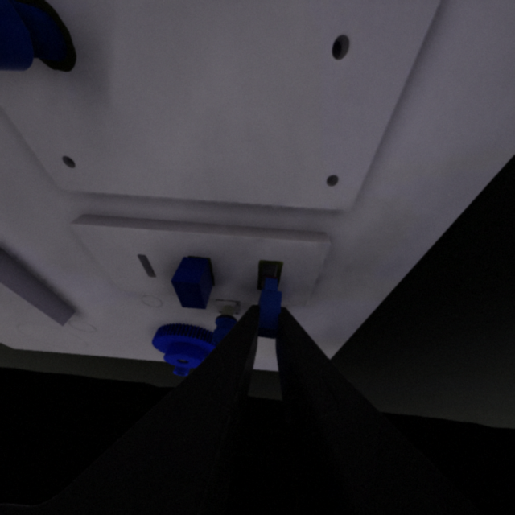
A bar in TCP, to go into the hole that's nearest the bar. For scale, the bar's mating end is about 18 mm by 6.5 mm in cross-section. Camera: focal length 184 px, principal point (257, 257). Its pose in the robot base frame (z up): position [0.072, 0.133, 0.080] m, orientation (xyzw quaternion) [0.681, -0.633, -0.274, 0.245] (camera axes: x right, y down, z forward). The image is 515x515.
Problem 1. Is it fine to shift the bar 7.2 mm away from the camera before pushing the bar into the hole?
No. That move goes the wrong way. Roll the bar 5.5 degrees counterclockwise, as seen from its back end. Shift the bar 7.2 mm toward the camera. Then slide it straight in.
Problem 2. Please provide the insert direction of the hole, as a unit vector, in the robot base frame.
[0.00, 0.00, -1.00]
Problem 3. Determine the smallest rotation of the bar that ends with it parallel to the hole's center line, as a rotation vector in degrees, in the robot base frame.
[0, 1, 0]
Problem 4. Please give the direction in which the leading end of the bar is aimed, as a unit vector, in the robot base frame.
[0.01, -0.01, -1.00]
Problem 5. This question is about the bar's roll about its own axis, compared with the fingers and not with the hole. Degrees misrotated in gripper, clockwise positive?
+6.4°
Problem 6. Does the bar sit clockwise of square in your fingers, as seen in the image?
Yes
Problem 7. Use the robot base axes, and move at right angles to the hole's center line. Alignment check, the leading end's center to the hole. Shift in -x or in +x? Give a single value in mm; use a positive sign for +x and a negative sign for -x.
7.2
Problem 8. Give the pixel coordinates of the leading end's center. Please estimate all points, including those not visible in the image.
(268, 286)
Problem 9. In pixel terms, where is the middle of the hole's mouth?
(268, 277)
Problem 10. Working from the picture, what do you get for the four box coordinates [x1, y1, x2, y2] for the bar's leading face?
[260, 275, 277, 296]
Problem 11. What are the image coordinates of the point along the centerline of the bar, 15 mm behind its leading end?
(267, 310)
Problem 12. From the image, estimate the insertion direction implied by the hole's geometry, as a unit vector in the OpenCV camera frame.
[0.06, -0.68, 0.73]
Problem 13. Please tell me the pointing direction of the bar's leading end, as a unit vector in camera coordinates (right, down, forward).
[0.07, -0.69, 0.72]
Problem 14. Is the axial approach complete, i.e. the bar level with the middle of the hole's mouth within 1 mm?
yes
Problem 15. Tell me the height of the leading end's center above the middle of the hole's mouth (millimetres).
0.5
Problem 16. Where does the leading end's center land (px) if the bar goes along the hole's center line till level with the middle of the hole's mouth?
(268, 285)
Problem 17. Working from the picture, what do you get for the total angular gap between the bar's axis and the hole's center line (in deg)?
0.9
